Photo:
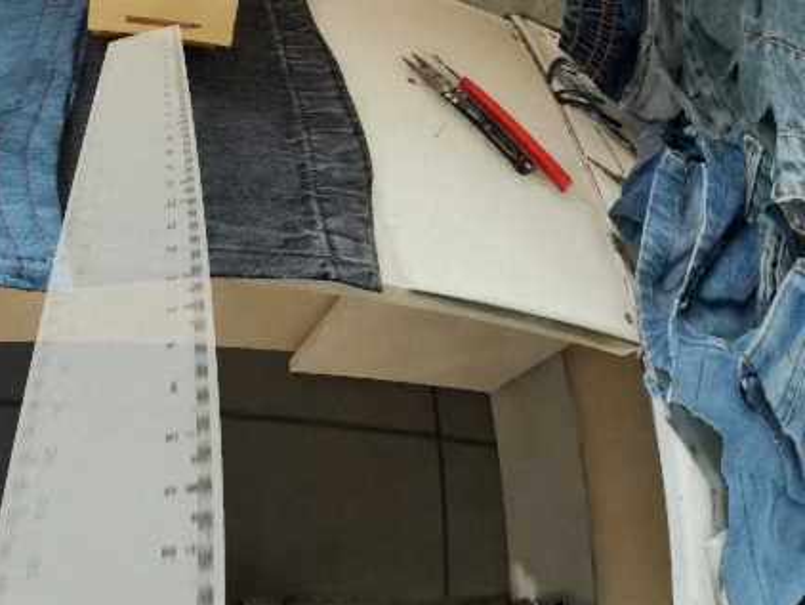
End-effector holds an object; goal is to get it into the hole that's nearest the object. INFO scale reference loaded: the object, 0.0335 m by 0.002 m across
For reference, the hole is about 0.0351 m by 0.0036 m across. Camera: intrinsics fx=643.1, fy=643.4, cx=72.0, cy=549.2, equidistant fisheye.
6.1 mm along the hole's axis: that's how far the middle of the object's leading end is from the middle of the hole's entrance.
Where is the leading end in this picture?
[144, 34]

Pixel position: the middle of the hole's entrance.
[163, 23]

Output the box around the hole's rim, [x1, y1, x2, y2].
[125, 15, 201, 29]

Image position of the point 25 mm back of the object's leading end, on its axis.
[143, 46]

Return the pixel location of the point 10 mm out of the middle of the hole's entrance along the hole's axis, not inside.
[164, 25]

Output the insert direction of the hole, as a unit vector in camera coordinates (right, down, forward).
[0.07, -0.81, 0.59]

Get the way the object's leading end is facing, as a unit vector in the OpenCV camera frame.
[0.10, -0.86, 0.51]

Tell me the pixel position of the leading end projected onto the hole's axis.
[164, 24]

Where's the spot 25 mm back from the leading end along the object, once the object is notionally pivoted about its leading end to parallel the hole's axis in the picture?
[145, 42]

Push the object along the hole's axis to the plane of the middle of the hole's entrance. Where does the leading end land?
[144, 33]

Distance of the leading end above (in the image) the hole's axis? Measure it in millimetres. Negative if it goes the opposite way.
-5.8

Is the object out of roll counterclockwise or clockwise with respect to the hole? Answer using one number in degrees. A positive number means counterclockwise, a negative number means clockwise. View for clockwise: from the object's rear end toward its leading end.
24

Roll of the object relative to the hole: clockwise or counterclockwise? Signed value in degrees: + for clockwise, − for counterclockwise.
-24

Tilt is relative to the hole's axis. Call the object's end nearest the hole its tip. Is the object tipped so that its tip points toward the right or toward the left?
Its tip points toward the right.

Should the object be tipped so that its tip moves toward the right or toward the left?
Its tip should move toward the left.

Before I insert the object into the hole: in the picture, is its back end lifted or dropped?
Dropped

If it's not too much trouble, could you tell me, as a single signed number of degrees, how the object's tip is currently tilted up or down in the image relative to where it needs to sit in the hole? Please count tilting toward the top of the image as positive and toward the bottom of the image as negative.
+5°
